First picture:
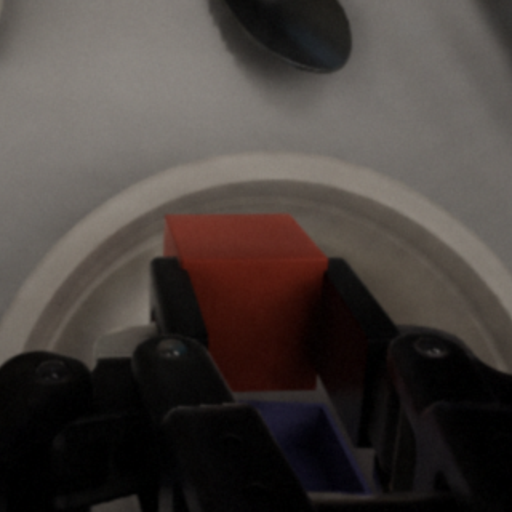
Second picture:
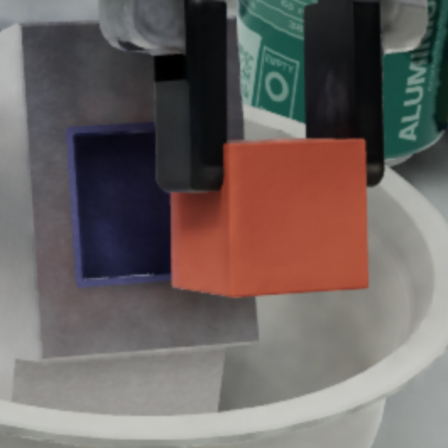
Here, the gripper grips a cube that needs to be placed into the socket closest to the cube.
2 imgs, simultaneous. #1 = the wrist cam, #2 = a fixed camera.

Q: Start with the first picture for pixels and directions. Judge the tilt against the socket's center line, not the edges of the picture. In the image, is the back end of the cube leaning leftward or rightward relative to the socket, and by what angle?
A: Leftward, 6°

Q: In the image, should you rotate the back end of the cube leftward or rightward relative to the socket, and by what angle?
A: Rightward, 6°

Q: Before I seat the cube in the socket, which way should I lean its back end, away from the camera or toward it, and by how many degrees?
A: Toward the camera, by 4 degrees.

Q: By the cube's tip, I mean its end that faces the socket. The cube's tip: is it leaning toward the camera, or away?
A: toward

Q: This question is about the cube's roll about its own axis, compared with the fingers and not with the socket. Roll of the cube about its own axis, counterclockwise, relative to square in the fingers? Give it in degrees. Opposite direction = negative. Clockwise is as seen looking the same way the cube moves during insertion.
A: 1

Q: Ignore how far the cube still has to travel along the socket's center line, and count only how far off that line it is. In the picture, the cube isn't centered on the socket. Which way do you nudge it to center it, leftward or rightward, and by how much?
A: Rightward, 13.2 mm

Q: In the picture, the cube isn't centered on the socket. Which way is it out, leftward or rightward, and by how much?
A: Leftward, 13.2 mm

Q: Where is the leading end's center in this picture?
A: [233, 359]

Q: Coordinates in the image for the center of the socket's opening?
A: [278, 444]

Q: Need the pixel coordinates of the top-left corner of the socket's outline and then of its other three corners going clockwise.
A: [201, 402], [321, 406], [365, 492], [227, 489]

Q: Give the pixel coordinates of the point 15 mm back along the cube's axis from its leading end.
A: [236, 296]

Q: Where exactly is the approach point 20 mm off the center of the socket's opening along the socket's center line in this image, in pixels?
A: [293, 369]

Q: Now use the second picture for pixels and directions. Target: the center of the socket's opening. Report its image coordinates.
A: [147, 202]

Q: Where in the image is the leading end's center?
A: [236, 212]

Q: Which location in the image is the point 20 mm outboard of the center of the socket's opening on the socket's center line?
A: [176, 198]

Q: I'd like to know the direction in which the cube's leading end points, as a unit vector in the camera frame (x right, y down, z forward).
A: [-0.38, -0.03, 0.92]

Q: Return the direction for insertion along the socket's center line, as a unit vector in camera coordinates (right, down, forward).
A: [-0.30, 0.06, 0.95]

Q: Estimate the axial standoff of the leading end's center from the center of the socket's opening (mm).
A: 19.8

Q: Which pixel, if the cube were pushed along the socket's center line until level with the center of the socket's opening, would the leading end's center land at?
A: [205, 215]

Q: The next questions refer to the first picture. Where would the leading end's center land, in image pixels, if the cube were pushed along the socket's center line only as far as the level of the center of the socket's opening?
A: [220, 433]

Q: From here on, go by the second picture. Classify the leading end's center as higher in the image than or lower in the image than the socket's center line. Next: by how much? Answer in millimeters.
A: 4.0 mm lower

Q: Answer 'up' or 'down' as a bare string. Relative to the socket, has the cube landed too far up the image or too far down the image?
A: down

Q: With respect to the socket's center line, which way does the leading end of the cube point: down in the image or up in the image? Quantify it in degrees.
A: 6° up

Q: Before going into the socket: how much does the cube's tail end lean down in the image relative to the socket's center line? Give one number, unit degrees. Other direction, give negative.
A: 6
